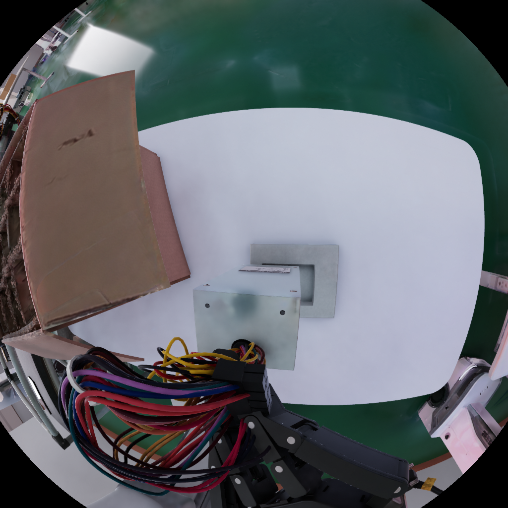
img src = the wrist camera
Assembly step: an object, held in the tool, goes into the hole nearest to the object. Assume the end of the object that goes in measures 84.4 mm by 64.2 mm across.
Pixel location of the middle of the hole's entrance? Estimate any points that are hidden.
[286, 284]

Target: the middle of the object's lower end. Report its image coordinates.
[269, 286]

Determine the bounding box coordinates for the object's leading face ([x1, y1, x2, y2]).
[241, 264, 299, 309]

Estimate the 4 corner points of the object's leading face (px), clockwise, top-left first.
[241, 264], [299, 266], [296, 309], [241, 305]

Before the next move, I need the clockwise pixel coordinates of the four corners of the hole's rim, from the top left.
[259, 263], [315, 264], [313, 305], [259, 303]

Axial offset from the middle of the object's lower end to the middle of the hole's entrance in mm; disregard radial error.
Can't tell exactly from nearly end-on: probably 12 to 47 mm. A look from the side would help.

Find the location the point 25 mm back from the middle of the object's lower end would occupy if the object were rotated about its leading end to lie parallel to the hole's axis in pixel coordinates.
[266, 291]

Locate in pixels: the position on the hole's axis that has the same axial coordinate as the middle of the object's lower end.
[286, 289]

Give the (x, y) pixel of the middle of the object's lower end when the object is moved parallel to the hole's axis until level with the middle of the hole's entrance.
[271, 282]

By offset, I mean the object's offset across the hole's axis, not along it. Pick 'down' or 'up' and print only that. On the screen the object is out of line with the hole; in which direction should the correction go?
down

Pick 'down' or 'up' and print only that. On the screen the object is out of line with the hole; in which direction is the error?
up

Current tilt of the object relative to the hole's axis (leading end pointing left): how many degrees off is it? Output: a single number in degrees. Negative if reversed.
-0.4

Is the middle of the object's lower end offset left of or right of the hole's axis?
left

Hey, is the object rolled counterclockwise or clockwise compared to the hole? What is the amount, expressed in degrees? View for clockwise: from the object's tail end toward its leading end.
0.9 degrees clockwise

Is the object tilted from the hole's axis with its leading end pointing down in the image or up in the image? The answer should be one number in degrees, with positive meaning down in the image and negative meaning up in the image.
0.0
